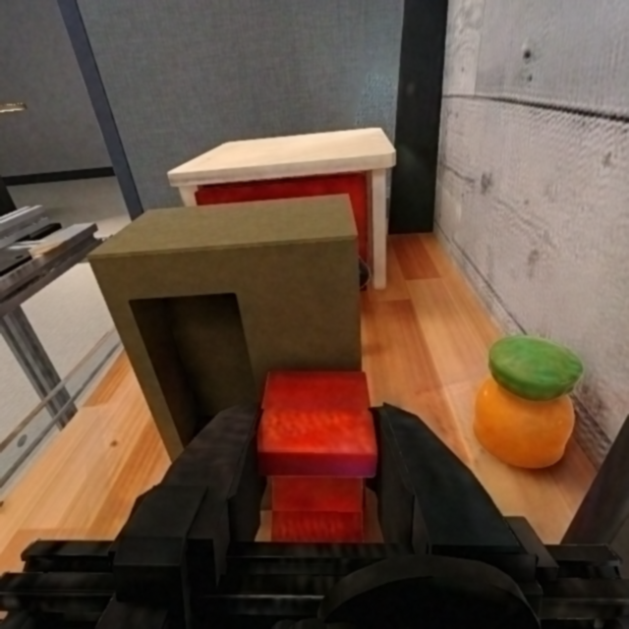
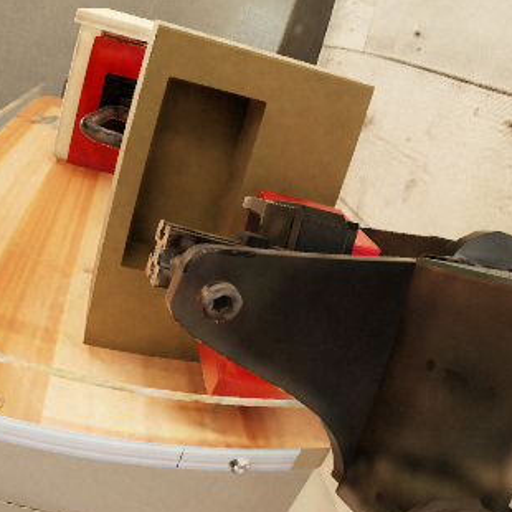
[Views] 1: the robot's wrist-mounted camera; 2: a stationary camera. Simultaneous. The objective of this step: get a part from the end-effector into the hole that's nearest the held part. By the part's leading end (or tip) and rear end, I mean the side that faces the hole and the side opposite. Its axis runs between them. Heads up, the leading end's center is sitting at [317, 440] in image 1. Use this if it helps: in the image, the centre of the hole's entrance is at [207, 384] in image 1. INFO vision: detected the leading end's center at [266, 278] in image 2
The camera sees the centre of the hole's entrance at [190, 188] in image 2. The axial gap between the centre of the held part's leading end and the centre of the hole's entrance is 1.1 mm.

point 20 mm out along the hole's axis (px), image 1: [187, 435]
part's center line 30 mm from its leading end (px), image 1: [316, 529]
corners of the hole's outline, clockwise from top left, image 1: [127, 299], [235, 292], [269, 450], [185, 453]
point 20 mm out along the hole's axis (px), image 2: [198, 216]
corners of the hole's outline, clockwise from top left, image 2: [169, 75], [267, 102], [211, 282], [120, 266]
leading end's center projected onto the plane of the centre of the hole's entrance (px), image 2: [265, 277]
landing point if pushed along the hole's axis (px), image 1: [317, 437]
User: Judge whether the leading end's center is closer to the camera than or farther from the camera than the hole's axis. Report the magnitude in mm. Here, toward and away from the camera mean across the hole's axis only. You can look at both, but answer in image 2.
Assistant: farther, 39.3 mm
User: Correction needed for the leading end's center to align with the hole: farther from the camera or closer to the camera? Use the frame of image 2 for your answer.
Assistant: closer
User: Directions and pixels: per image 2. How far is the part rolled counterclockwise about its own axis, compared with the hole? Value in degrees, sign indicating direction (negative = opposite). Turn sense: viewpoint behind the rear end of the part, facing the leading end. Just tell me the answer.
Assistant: -4
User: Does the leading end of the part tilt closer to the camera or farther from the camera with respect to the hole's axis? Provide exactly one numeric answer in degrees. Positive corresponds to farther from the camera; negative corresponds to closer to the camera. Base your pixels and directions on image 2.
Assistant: 0
